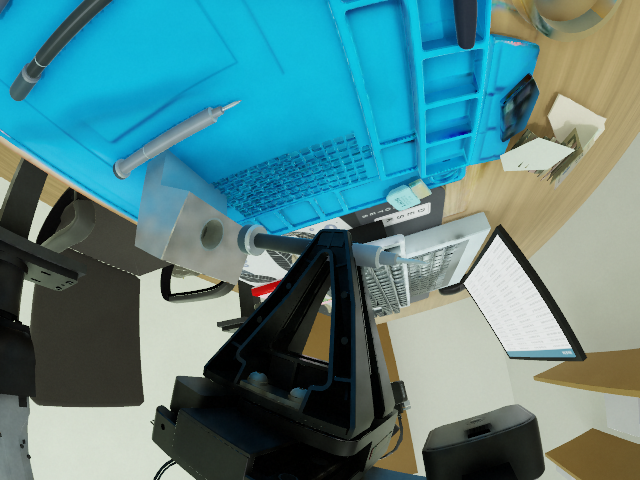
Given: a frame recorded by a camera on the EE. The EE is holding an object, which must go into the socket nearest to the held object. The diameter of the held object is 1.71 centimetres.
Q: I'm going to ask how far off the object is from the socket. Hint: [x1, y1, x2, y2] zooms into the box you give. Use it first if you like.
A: [190, 170, 360, 340]
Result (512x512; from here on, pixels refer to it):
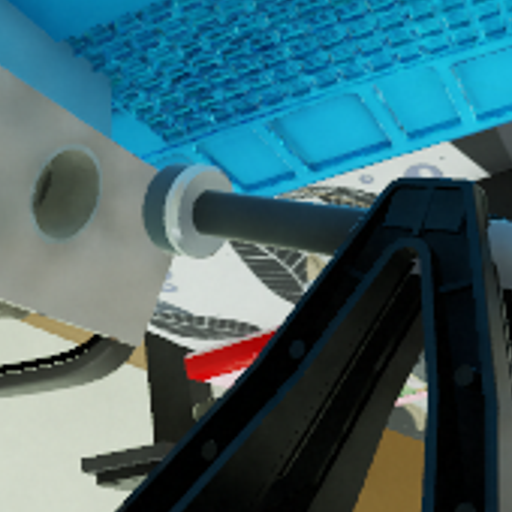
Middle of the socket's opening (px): (67, 194)
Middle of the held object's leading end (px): (173, 207)
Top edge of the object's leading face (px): (184, 163)
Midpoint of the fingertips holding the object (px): (453, 212)
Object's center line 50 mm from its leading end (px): (403, 240)
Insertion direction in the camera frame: [-0.89, -0.24, 0.38]
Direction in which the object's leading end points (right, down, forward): [-0.85, -0.10, 0.51]
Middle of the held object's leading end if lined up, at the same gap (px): (157, 224)
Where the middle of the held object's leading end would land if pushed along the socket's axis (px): (83, 179)
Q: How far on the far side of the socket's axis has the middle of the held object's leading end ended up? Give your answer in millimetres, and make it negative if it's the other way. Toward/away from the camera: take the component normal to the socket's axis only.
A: +3.1
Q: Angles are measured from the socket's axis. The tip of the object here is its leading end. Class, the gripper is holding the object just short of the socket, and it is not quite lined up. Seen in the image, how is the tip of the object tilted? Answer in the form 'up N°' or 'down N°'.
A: down 6.0°
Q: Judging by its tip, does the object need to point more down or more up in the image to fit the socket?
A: up
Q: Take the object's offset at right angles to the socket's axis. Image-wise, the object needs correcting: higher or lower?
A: Lower
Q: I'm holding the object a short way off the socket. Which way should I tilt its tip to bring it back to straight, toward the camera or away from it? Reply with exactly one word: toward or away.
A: toward
